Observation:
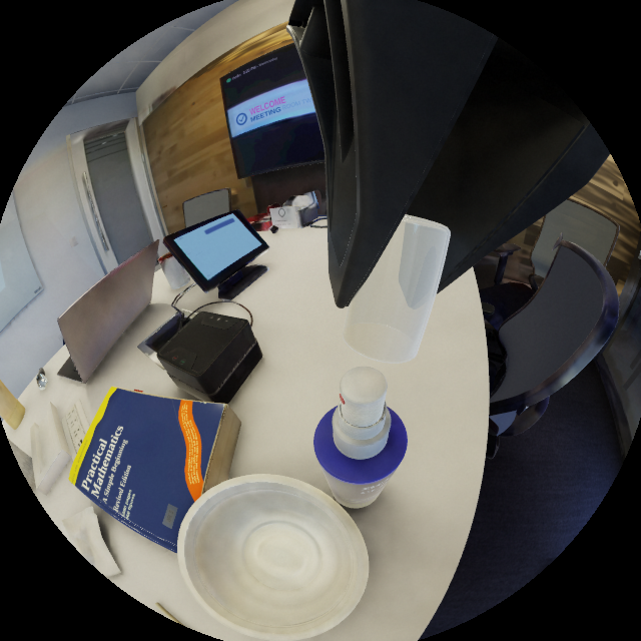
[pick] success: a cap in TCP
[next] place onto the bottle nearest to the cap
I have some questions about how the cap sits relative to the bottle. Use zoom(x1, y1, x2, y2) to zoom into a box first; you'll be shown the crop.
zoom(180, 170, 510, 500)
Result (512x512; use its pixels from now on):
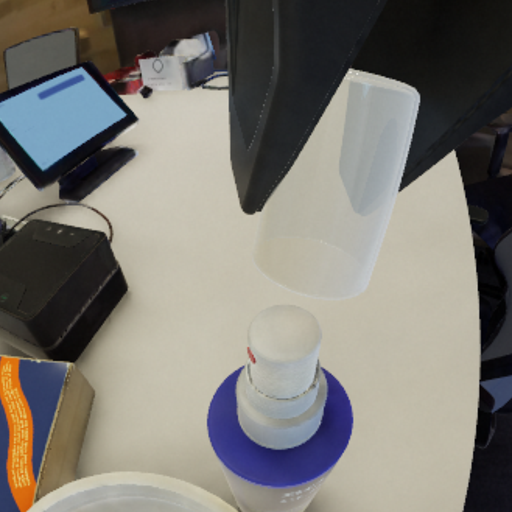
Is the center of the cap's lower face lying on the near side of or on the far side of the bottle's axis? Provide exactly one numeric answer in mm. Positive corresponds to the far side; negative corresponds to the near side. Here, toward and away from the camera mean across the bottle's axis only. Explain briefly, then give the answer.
Leading end at (311, 264), bottle at (284, 331)
Gap along the axis ≈ 22.6 mm
Pushed straight on, it lands at (303, 337)
Its miss has a component of 4.9 px to the near side
Scale that way ≈ 3.49 px/mm
Offset = 4.9 / 3.49 = 1.4 mm
Answer: -1.4
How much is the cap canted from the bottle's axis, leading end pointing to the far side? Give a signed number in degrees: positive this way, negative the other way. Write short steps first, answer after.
If it were straight, the cap would be seen about 48° from end-on
It's seen about 62° from end-on
Its top leans 62 - 48 = 14° to the far side, so its leading end points to the near side
Answer: -14
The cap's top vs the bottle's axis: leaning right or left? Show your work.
Leading end at (311, 264)
30 mm back along its center line: (349, 97)
If it were straight, that would be at (317, 101)
The difference has a component of 36.6 px right
At about 6.67 px/mm, that's 36.6 / 6.67 = 5.5 mm
Its top leans asin(5.5 / 30) = 11° that way, so its leading end points left
Answer: right
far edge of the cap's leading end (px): (308, 238)
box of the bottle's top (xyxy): [247, 302, 322, 362]
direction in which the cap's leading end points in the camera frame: [-0.12, 0.89, 0.43]
